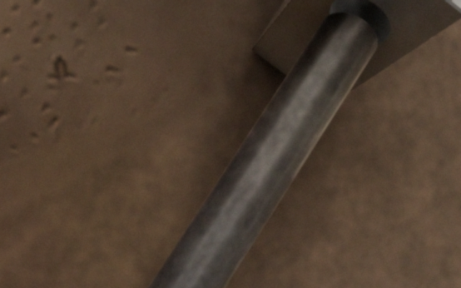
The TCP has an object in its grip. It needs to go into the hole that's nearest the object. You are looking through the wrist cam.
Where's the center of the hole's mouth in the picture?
(359, 21)
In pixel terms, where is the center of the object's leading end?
(349, 34)
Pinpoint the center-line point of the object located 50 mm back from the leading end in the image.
(272, 154)
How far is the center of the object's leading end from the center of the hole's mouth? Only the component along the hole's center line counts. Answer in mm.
3.2 mm
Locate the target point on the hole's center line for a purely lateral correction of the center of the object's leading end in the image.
(354, 29)
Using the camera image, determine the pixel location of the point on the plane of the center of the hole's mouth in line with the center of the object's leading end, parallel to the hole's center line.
(354, 27)
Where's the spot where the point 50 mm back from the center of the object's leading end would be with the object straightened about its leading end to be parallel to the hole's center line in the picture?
(272, 155)
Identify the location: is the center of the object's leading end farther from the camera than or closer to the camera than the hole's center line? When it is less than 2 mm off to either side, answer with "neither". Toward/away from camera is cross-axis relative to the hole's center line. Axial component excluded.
Farther
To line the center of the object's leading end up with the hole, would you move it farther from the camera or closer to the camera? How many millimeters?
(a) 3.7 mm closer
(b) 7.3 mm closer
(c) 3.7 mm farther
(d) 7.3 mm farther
a
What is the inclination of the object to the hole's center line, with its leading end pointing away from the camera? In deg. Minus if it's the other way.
+1.3
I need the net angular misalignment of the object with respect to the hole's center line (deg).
1.4°
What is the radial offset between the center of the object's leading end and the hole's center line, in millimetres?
3.7 mm
